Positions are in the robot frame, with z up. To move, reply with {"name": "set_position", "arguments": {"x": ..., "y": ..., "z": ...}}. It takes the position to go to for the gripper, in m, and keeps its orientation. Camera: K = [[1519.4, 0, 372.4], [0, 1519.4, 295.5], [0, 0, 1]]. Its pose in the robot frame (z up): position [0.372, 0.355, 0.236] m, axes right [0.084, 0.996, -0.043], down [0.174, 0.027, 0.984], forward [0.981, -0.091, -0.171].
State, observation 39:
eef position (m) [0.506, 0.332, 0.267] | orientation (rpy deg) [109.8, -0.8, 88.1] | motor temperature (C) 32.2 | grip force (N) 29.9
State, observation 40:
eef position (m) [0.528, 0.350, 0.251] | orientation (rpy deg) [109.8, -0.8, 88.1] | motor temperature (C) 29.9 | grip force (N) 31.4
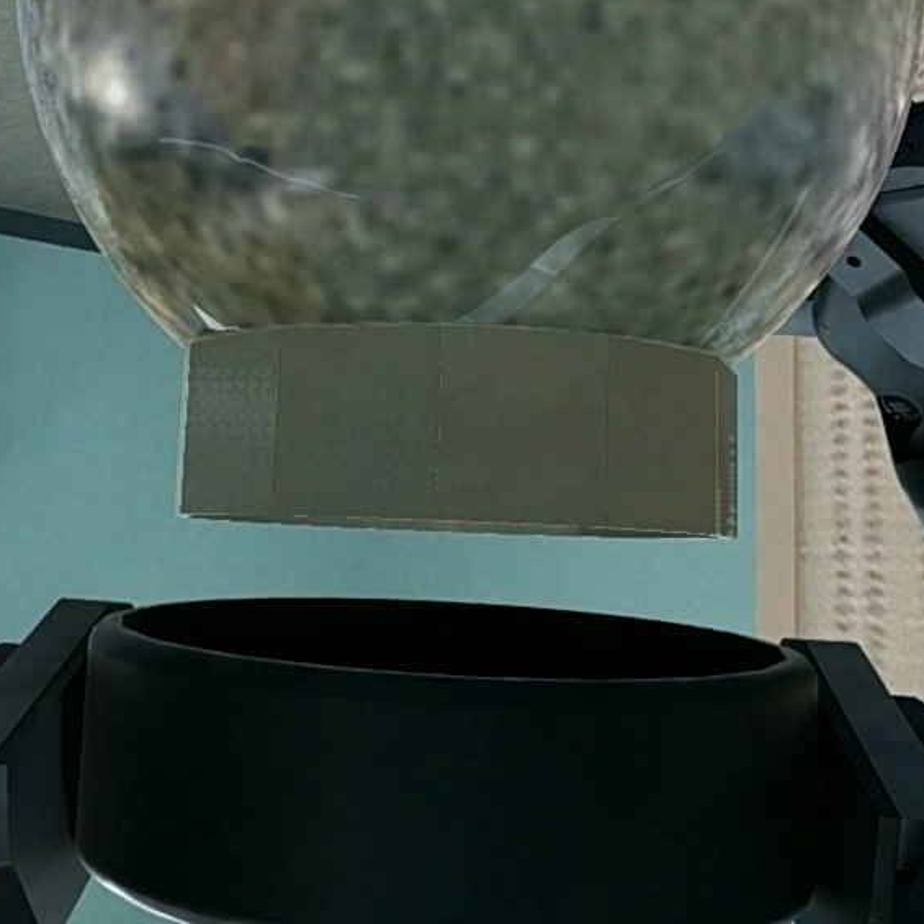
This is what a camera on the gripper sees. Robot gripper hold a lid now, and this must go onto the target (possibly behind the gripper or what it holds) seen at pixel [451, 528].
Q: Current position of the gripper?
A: [0.528, 0.350, 0.251]
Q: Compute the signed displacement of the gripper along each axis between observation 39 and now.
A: [0.022, 0.018, -0.016]
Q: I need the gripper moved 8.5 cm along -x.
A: {"name": "set_position", "arguments": {"x": 0.443, "y": 0.350, "z": 0.251}}
